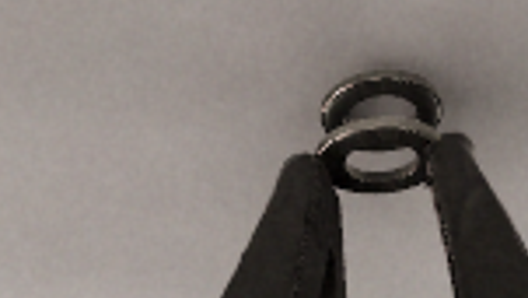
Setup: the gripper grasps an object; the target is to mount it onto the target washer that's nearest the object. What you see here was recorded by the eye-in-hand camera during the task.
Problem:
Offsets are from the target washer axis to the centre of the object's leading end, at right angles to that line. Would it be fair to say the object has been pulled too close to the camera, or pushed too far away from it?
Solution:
pulled
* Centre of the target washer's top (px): (382, 118)
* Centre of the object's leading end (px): (380, 152)
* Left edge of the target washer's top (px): (320, 124)
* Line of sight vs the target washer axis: 53 degrees
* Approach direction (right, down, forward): [-0.09, -0.79, 0.60]
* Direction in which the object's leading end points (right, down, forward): [-0.09, -0.83, 0.56]
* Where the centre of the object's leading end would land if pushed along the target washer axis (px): (376, 111)
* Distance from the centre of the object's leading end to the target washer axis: 2 mm
